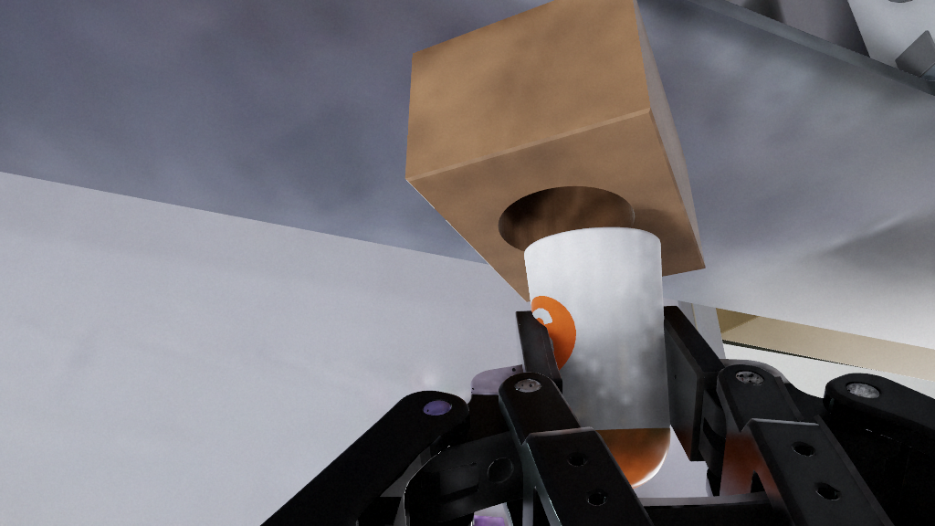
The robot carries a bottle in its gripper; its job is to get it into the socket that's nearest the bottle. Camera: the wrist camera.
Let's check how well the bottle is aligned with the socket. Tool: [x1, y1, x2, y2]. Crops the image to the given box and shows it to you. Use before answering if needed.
[400, 130, 770, 500]
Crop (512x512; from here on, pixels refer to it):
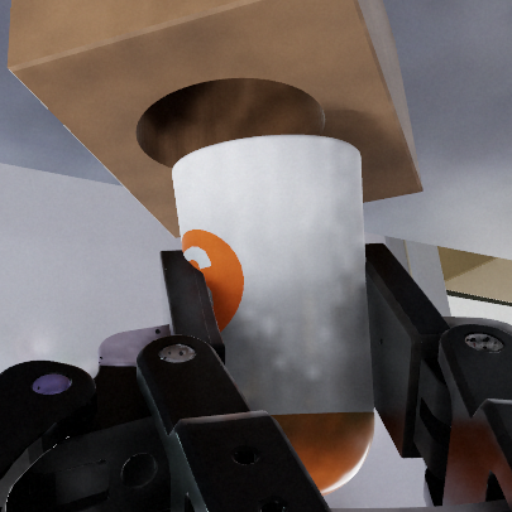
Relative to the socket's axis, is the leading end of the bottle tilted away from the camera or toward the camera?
Toward
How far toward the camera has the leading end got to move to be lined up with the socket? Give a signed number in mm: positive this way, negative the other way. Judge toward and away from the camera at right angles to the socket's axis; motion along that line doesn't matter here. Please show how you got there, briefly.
Leading end at (264, 163), socket at (229, 131)
Gap along the axis ≈ 7.8 mm
Pushed straight in, it lands at (260, 127)
Its miss has a component of 0.4 px toward the camera
Scale that way ≈ 2.65 px/mm
Offset = 0.4 / 2.65 = 0.2 mm
Answer: -0.2
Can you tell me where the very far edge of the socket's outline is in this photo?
(234, 174)
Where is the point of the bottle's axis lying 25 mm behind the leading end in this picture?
(276, 295)
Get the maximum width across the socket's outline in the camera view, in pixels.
189
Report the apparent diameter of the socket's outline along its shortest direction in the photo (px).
96
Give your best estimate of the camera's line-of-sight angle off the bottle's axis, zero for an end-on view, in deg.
74
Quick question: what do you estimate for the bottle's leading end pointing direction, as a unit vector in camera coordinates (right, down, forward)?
[-0.03, -0.96, 0.27]
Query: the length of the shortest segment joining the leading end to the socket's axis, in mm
6.0
